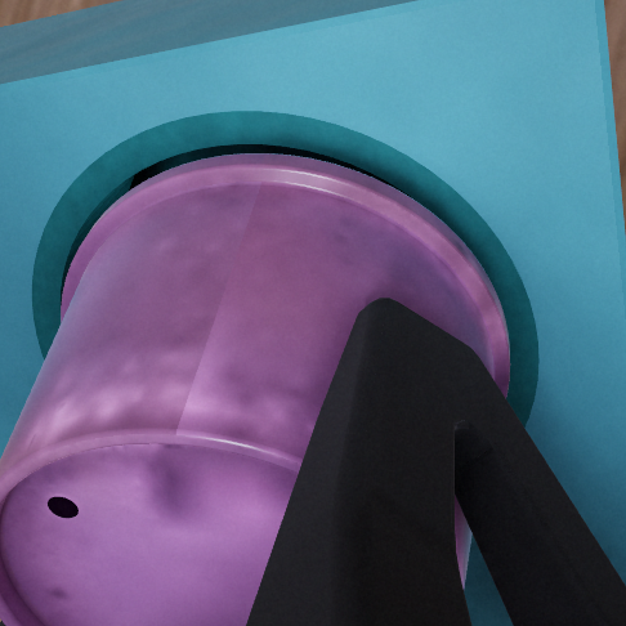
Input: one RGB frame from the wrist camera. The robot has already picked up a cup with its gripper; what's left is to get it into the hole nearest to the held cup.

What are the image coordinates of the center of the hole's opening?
(275,356)
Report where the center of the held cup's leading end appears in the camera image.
(284,350)
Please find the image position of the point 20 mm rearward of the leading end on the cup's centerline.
(253,458)
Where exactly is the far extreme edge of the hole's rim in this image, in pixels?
(218,503)
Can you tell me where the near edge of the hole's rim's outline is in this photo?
(351,164)
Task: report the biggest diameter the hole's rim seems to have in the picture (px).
457
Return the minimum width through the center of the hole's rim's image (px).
363
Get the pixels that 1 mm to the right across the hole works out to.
6.9
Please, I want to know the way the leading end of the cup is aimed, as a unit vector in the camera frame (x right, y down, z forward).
[0.14, -0.58, 0.80]
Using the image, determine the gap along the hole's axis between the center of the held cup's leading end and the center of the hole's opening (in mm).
5.0
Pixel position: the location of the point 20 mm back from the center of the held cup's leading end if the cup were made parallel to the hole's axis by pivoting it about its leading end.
(246,448)
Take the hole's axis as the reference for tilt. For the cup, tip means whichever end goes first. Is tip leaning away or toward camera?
toward
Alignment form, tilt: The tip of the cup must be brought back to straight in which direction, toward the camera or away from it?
The tip must be brought back 3° away from the camera.
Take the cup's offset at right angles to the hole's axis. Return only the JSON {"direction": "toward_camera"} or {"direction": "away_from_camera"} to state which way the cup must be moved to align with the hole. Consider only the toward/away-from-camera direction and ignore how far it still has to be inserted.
{"direction": "away_from_camera"}
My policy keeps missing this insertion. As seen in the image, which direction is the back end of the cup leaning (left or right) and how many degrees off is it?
Right, 4 degrees
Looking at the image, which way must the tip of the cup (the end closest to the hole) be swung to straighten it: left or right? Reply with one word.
right
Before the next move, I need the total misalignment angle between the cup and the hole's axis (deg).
5
